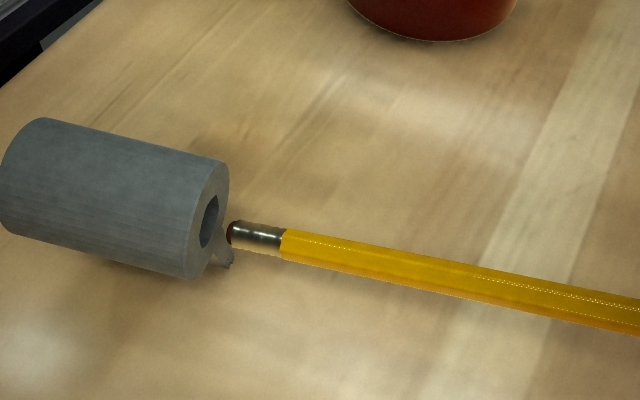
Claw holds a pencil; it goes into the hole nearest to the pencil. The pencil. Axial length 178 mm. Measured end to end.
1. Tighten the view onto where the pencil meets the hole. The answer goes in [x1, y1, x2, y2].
[160, 130, 340, 310]
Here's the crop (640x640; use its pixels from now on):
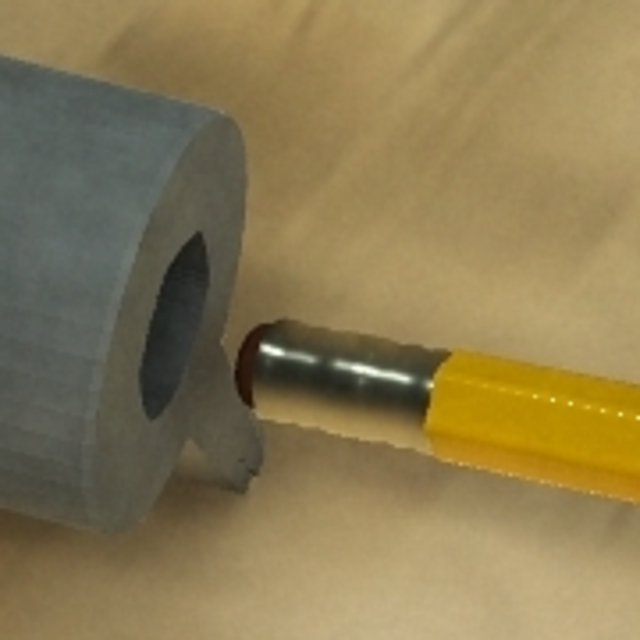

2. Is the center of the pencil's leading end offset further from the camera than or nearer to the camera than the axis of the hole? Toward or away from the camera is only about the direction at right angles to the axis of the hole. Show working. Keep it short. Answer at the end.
Leading end at [250, 363], hole at [175, 324]
Gap along the axis ≈ 4.0 mm
Pushed straight in, it lands at [196, 349]
Its miss has a component of 26.8 px further from the camera
Scale that way ≈ 3.47 px/mm
Offset = 26.8 / 3.47 = 7.7 mm
So: further

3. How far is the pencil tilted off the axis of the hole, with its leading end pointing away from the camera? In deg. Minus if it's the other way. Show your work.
If it were straight, the pencil would be seen about 78° from end-on
It's seen about 66° from end-on
Its rear end leans 78 - 66 = 12° nearer to the camera, so its leading end points further from the camera
So: 12

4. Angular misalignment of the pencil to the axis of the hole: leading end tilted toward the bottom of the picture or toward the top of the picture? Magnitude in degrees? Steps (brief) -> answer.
Leading end at [250, 363]
20 mm back along its center line: [514, 418]
If it were straight, that would be at [523, 433]
The difference has a component of 12.5 px toward the top of the picture
At about 14.52 px/mm, that's 12.5 / 14.52 = 0.9 mm
Its rear end leans asin(0.9 / 20) = 3° that way, so its leading end points toward the bottom of the picture
So: down, 3°

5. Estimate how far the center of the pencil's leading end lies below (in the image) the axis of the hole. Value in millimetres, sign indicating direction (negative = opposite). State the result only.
1.3
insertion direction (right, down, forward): [-0.97, -0.24, 0.08]
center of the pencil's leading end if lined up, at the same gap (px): [232, 338]
